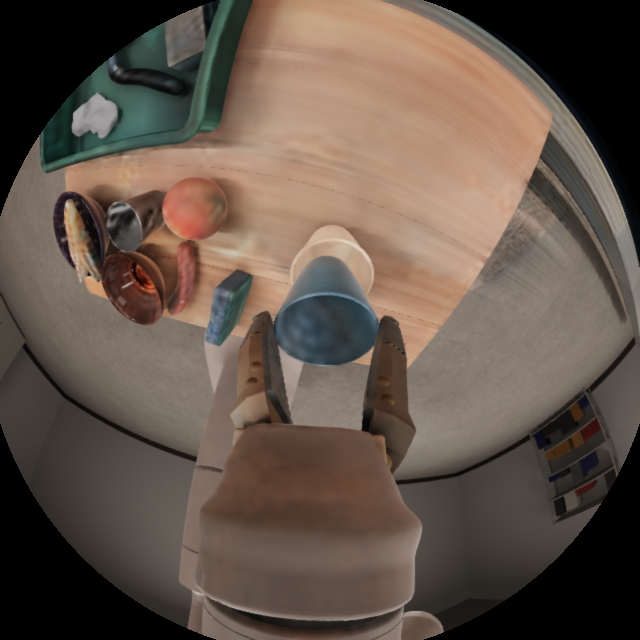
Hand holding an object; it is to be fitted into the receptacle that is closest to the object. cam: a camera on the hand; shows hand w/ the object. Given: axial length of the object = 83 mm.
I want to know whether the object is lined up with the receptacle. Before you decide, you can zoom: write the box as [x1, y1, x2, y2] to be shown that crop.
[230, 210, 400, 380]
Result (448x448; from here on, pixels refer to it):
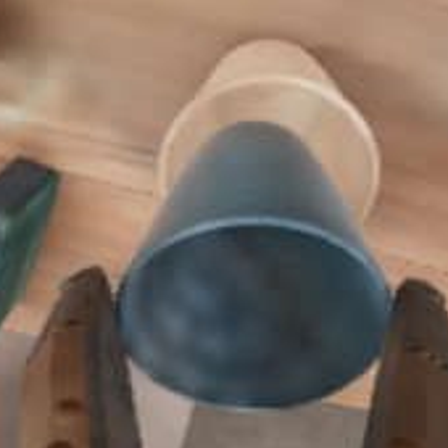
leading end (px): (254, 172)
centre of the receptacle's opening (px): (268, 180)
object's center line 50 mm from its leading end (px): (254, 256)
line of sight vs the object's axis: 33.0°
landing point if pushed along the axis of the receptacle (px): (254, 169)
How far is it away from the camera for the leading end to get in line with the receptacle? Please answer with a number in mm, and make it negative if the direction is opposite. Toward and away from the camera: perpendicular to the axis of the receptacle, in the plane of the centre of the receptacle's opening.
5.3
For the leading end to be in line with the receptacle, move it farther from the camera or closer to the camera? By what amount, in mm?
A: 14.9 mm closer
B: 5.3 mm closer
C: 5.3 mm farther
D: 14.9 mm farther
C
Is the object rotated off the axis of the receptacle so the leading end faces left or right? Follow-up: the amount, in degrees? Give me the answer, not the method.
left, 0.4°
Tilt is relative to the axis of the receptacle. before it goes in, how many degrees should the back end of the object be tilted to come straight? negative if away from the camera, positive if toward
+3.0°
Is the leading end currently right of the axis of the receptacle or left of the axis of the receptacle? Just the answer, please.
left
